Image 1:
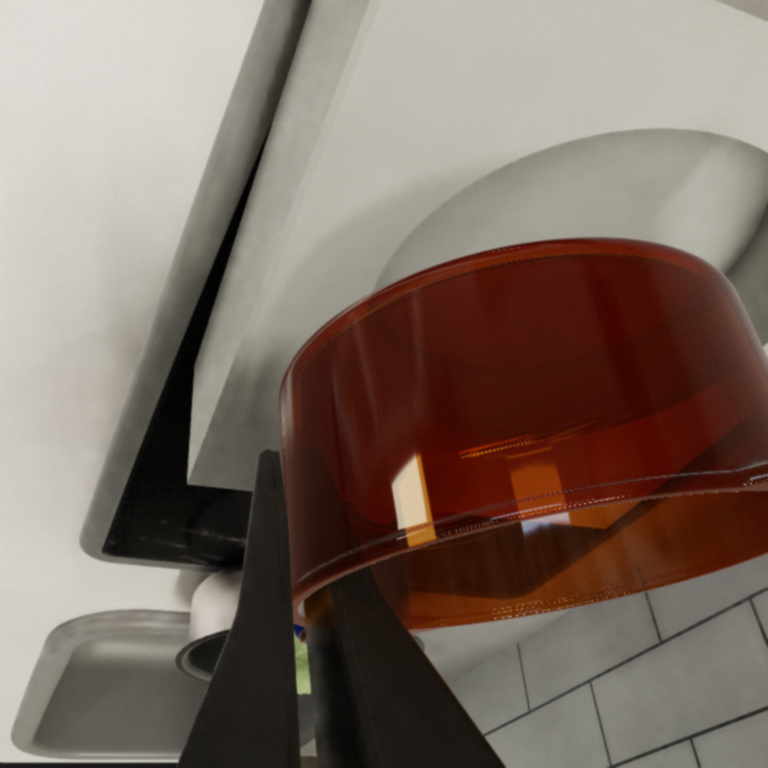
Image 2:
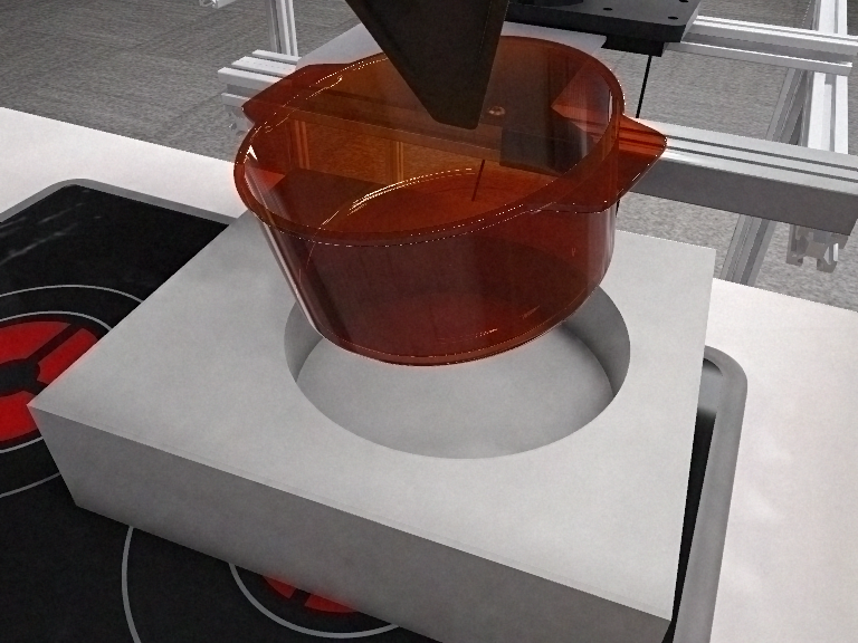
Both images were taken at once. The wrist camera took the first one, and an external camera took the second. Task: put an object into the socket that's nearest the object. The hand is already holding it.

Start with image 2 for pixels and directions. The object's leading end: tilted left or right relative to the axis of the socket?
Right
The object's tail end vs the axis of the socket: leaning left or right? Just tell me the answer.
Left
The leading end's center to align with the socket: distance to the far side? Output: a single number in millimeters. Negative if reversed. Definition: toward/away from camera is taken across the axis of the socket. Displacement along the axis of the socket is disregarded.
-17.3
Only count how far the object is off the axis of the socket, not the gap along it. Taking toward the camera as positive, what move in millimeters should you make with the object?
17.3 mm
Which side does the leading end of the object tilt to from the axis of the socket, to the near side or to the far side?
Far side
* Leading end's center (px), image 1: (500, 363)
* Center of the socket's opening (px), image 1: (585, 318)
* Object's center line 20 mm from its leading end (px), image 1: (526, 467)
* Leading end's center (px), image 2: (451, 256)
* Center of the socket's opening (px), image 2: (456, 325)
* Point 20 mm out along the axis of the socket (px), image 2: (459, 257)
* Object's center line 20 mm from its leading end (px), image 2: (437, 190)
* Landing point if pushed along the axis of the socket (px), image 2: (450, 283)
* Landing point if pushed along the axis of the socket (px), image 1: (492, 328)
